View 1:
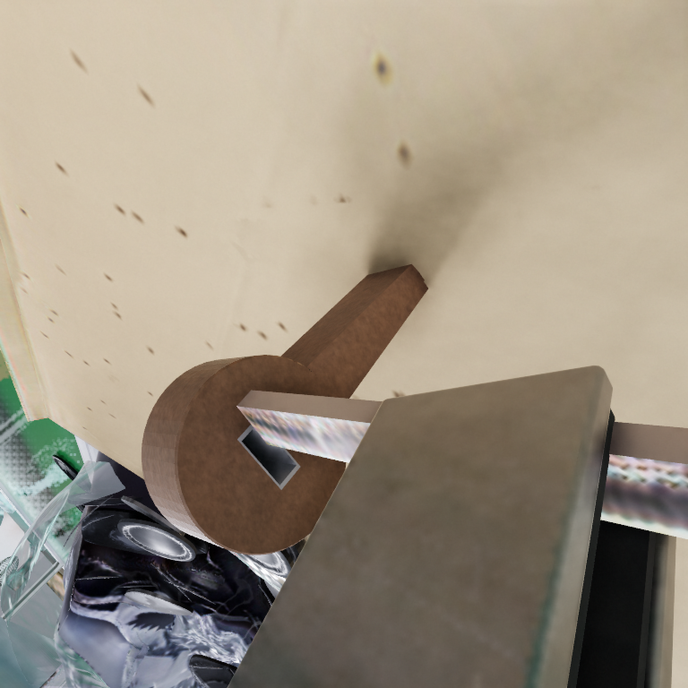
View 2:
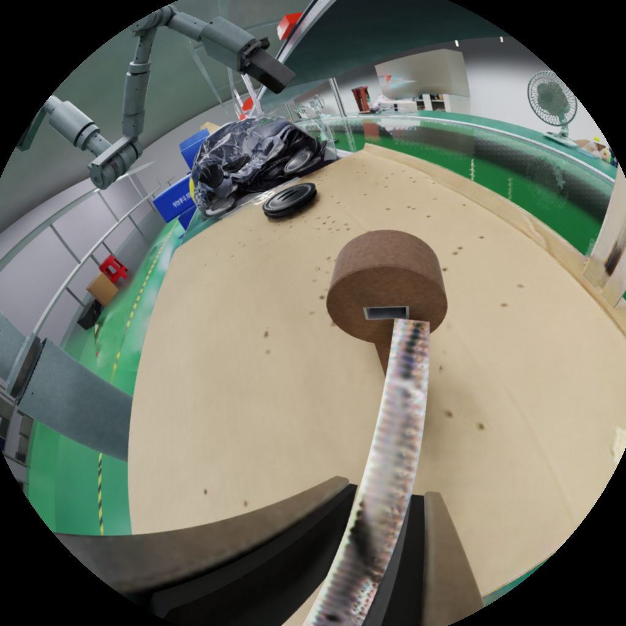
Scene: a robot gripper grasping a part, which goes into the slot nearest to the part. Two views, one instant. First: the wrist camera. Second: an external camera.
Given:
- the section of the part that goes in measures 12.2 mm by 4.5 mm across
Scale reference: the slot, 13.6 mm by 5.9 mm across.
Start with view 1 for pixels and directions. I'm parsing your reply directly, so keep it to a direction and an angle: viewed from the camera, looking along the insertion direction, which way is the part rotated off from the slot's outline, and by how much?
counterclockwise 2°

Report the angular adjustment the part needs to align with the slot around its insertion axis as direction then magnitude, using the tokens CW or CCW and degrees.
CW 2

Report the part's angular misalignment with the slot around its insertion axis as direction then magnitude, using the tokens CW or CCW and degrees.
CCW 2

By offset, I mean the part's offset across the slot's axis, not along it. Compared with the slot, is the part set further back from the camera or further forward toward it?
Further forward

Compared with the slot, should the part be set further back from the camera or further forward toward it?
Further back

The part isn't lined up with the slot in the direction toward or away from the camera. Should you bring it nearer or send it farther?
Farther

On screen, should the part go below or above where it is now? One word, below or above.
below

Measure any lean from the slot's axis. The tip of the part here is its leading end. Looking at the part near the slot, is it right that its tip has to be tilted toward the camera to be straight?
No

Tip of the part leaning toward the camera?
Yes

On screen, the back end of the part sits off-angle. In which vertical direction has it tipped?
Down

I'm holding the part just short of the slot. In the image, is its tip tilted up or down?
Up
